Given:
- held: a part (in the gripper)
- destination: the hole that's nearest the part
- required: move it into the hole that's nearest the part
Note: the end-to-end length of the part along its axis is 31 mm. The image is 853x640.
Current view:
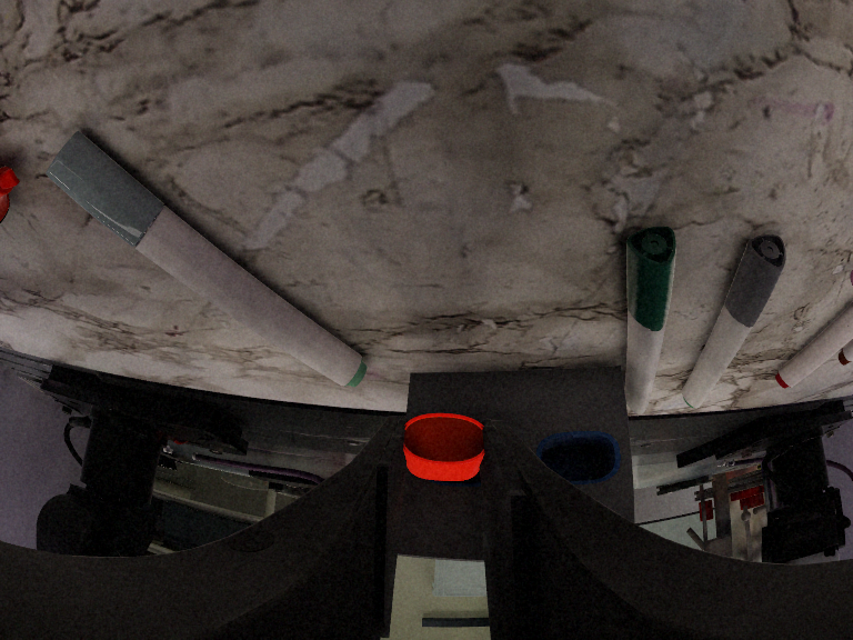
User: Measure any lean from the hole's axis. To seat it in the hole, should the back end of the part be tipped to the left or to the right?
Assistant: left
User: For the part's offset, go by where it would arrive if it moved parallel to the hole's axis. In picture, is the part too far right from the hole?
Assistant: No
